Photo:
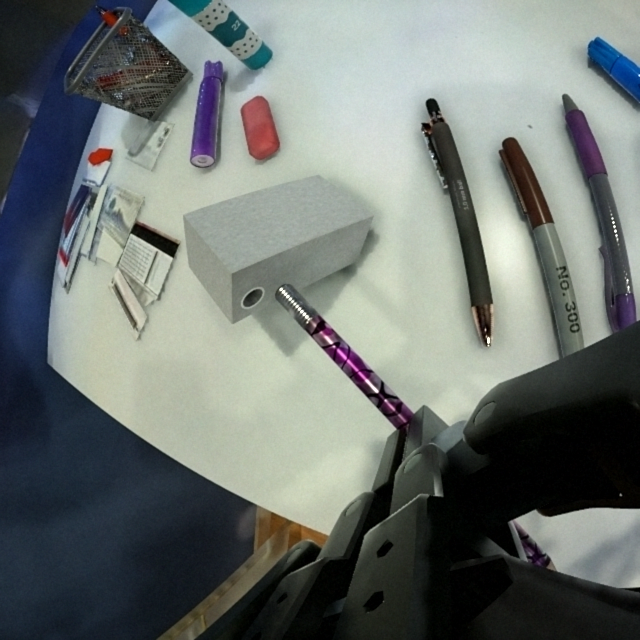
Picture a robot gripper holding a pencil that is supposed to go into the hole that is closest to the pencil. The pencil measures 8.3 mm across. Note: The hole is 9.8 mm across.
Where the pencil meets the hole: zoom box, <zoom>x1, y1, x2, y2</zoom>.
<zoom>230, 230, 340, 340</zoom>
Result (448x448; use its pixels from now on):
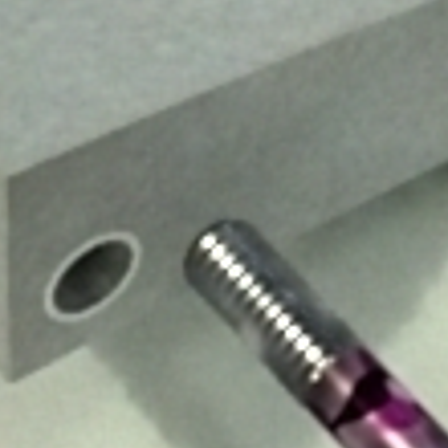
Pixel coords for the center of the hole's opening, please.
(93,277)
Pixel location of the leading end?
(213,246)
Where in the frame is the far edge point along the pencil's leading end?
(225,262)
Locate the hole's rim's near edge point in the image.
(74,259)
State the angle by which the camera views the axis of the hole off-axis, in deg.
59
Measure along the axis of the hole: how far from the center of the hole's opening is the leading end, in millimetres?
8.3 mm
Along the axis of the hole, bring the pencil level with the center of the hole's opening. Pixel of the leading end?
(163,193)
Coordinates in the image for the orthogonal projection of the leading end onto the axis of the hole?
(140,332)
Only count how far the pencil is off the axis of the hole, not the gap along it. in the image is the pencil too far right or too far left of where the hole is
too far right
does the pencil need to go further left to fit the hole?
yes
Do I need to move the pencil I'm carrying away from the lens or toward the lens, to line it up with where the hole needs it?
I need to move it away from the lens.
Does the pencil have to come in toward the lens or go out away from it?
out
